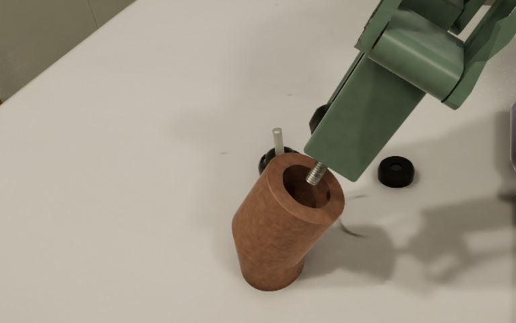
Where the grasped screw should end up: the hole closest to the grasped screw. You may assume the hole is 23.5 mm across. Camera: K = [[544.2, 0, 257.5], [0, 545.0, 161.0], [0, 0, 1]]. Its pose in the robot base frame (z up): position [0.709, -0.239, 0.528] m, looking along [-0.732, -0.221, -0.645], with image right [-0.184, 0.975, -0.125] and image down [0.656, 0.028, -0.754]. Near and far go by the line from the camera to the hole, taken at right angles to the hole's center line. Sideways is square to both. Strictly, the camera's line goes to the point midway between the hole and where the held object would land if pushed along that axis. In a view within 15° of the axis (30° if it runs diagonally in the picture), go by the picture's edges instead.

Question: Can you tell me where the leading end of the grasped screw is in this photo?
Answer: (311, 180)

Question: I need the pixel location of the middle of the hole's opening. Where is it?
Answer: (306, 185)

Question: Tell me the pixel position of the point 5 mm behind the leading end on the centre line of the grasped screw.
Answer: (317, 172)

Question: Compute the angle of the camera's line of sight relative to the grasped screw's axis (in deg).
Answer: 56

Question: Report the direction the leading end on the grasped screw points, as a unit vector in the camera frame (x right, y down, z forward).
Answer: [-0.39, 0.72, 0.58]

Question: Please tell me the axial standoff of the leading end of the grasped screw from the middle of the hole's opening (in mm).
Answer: 4.1

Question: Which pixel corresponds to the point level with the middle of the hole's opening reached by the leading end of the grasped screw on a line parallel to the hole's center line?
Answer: (307, 186)

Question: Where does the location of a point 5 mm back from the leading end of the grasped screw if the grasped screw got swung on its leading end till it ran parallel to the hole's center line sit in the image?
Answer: (317, 173)

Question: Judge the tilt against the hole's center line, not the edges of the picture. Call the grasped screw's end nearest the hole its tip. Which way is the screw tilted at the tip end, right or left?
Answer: Right

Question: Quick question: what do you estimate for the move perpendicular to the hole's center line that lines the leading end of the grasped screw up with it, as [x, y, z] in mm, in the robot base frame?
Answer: [0.0, -0.3, 0.2]

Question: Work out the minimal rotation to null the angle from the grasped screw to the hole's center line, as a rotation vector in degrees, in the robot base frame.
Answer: [-3, 6, -4]

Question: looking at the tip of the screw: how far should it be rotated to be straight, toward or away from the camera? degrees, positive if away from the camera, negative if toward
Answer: +6°

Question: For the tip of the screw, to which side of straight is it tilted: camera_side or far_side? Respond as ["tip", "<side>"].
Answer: ["tip", "camera_side"]
